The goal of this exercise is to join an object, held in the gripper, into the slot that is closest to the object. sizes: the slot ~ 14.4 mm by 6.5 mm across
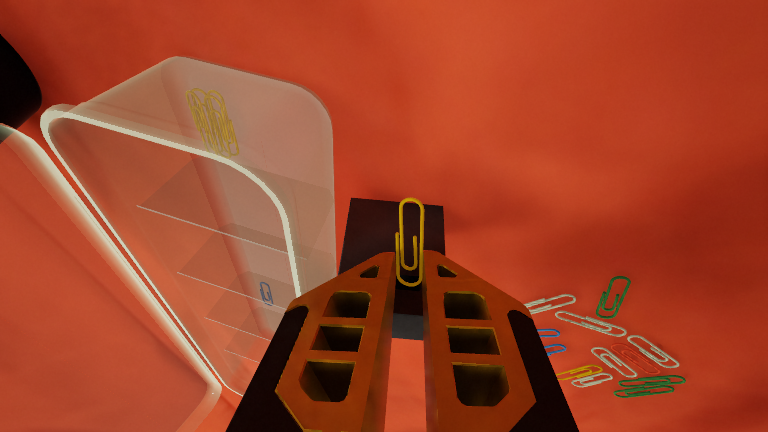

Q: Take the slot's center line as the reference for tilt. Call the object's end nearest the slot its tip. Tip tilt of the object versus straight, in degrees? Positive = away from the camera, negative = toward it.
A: -15°

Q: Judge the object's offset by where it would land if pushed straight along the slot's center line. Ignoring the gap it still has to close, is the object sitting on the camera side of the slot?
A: Yes

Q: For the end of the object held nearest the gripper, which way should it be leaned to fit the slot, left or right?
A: right

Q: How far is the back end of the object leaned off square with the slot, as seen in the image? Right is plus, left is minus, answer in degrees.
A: -9°

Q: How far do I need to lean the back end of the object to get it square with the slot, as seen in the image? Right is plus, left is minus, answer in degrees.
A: 9°

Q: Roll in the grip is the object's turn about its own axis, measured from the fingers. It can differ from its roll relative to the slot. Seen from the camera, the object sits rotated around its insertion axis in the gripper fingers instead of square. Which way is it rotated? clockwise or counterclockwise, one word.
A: clockwise

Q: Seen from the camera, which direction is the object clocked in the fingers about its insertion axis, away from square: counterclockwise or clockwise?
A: clockwise

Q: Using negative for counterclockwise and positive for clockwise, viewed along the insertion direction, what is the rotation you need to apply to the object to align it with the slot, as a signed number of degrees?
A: -11°

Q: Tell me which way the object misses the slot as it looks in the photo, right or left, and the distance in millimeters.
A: Right, 2.5 millimeters
